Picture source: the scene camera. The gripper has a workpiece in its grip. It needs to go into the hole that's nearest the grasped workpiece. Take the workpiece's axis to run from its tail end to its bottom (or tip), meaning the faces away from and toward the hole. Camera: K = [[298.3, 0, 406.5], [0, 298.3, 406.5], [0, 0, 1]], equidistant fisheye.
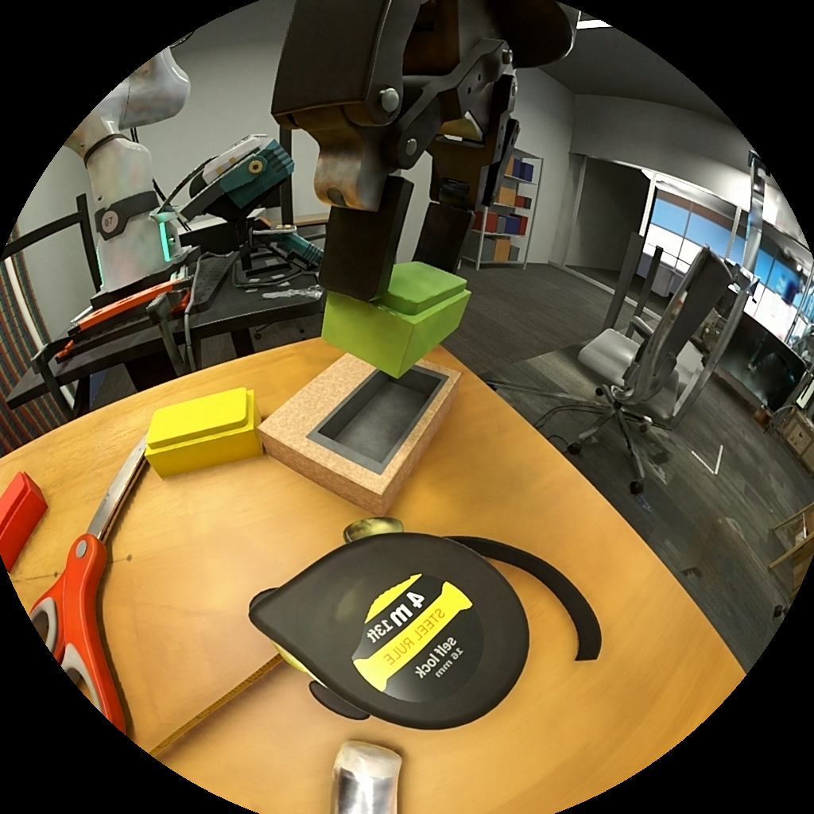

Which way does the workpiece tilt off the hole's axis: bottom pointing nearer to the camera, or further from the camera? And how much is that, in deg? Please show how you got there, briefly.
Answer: If it were straight, the workpiece would be seen about 63° from end-on
It's seen about 66° from end-on
Its tail end leans 66 - 63 = 3° further from the camera, so its bottom points nearer to the camera
=> 3° nearer
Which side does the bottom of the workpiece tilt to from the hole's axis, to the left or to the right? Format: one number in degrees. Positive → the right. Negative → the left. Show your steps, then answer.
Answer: Bottom at (400, 331)
20 mm back along its center line: (414, 286)
If it were straight, that would be at (403, 284)
The difference has a component of 11.1 px to the right
At about 2.64 px/mm, that's 11.1 / 2.64 = 4.2 mm
Its tail end leans asin(4.2 / 20) = 12° that way, so its bottom points to the left
=> -12
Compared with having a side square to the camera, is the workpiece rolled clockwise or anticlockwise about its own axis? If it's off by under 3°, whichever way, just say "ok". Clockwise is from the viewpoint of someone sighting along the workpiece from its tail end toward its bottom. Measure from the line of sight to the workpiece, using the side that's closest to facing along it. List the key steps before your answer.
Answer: Across its bottom, its midline runs from (369, 316) to (434, 347)
Square to the camera, that would run from (363, 320) to (437, 341)
So it's rolled about 21° clockwise
=> Clockwise
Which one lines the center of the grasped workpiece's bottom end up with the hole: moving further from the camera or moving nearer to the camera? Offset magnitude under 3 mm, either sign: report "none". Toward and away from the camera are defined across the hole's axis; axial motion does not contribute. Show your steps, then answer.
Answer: Bottom at (400, 331), hole at (385, 402)
Gap along the axis ≈ 39.0 mm
Pushed straight in, it lands at (397, 402)
Its miss has a component of 0.4 px further from the camera
Scale that way ≈ 1.35 px/mm
Offset = 0.4 / 1.35 = 0.3 mm
=> none
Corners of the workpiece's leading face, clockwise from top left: (320, 339), (402, 302), (457, 327), (397, 379)
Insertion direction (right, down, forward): [-0.06, 0.75, 0.66]
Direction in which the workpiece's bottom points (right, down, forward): [-0.27, 0.75, 0.61]
